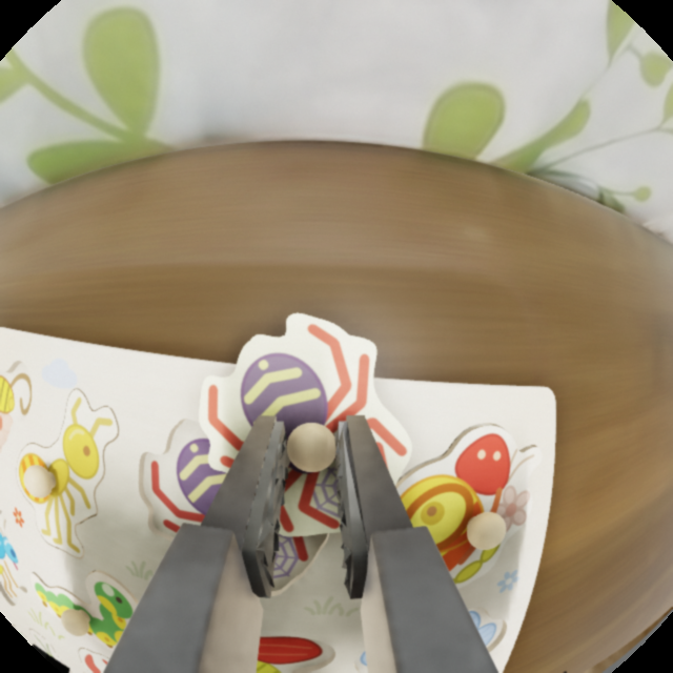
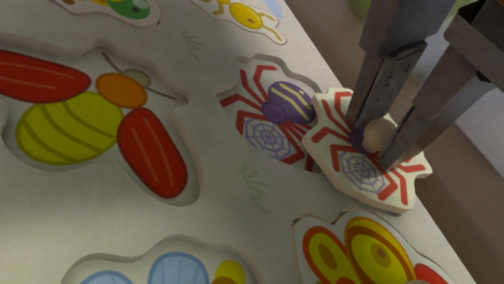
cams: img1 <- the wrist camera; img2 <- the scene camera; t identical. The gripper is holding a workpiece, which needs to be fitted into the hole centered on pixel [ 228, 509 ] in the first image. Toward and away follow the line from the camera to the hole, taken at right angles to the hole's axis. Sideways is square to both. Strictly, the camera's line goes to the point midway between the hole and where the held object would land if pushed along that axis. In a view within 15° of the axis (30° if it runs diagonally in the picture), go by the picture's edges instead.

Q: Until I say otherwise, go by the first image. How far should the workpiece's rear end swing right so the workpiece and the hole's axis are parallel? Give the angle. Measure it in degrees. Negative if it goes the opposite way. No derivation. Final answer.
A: 1

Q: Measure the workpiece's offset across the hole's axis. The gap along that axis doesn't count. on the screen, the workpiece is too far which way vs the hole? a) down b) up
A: b

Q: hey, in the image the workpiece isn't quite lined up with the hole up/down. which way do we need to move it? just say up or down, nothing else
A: down

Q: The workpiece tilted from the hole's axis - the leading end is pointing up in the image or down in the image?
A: up

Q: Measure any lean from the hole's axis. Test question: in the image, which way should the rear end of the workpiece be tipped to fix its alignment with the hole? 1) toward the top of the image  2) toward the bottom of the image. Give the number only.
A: 1

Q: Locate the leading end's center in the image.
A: [306, 428]

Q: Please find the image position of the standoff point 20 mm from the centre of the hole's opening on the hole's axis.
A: [207, 531]

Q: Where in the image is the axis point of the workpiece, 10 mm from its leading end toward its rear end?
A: [304, 432]

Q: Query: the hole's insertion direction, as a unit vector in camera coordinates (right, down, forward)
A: [-0.08, 0.27, 0.96]

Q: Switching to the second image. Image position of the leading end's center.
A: [366, 147]

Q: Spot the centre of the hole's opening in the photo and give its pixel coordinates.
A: [290, 108]

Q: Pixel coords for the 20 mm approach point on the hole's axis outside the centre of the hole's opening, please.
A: [320, 71]

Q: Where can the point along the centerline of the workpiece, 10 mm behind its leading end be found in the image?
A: [382, 131]

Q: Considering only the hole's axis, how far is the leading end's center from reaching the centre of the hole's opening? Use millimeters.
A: 2 mm

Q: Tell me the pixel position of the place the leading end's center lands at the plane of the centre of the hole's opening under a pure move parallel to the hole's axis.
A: [362, 150]

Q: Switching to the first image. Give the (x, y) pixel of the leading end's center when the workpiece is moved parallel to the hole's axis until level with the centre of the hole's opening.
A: [306, 428]
